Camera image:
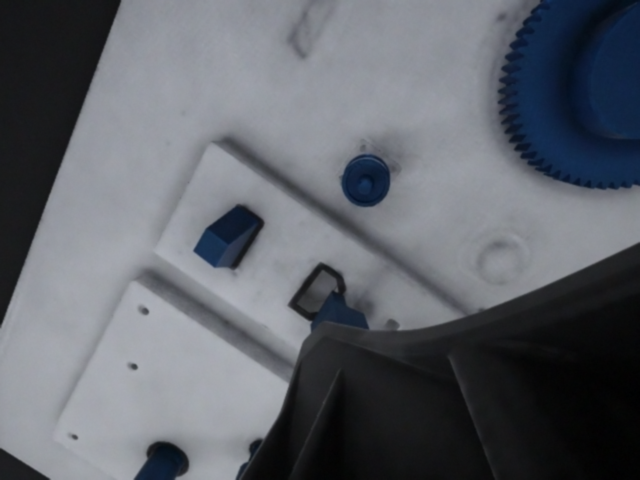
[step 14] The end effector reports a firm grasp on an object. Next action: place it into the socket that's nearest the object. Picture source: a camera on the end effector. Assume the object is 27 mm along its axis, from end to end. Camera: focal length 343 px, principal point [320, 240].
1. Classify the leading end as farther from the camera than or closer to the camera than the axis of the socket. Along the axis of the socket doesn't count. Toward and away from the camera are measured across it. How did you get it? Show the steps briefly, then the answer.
Leading end at [330, 311], socket at [319, 294]
Gap along the axis ≈ 1.6 mm
Pushed straight in, it lands at [330, 309]
Its miss has a component of 11.3 px farther from the camera
Scale that way ≈ 2.39 px/mm
Offset = 11.3 / 2.39 = 4.7 mm
Answer: Farther
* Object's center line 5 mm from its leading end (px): [331, 319]
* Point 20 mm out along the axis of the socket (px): [309, 322]
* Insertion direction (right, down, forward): [0.15, -0.30, 0.94]
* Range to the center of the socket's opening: 12.9 cm
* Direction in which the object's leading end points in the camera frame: [-0.07, -0.36, 0.93]
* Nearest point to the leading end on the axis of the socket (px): [318, 296]
